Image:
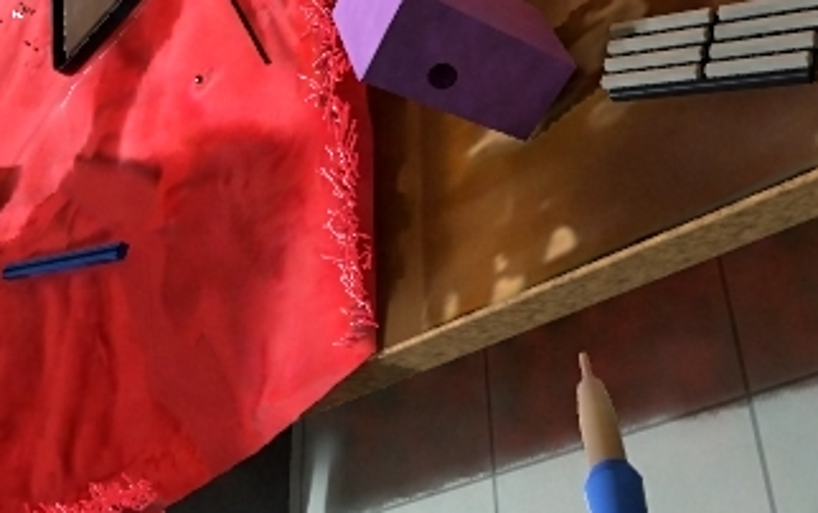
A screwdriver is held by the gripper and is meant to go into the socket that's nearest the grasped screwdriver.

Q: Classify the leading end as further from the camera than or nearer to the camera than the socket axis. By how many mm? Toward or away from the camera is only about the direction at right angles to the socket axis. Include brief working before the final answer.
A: Leading end at (583, 355), socket at (442, 76)
Gap along the axis ≈ 93.7 mm
Pushed straight in, it lands at (441, 75)
Its miss has a component of 1.7 px nearer to the camera
Scale that way ≈ 3.48 px/mm
Offset = 1.7 / 3.48 = 0.5 mm
Answer: nearer, 0.5 mm
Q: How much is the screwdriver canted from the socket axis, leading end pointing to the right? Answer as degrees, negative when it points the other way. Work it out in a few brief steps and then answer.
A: Leading end at (583, 355)
30 mm back along its center line: (613, 484)
If it were straight, that would be at (649, 486)
The difference has a component of 30.7 px to the left
At about 5.94 px/mm, that's 30.7 / 5.94 = 5.2 mm
Its back end leans asin(5.2 / 30) = 10° that way, so its leading end points to the right
Answer: +10
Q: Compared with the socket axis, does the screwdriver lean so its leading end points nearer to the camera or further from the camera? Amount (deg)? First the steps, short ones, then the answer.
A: If it were straight, the screwdriver would be seen about 58° from end-on
It's seen about 47° from end-on
Its back end leans 58 - 47 = 11° nearer to the camera, so its leading end points further from the camera
Answer: further, 11°
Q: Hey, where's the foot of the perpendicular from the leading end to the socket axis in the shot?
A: (584, 356)
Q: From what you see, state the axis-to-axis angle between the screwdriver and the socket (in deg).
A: 15°
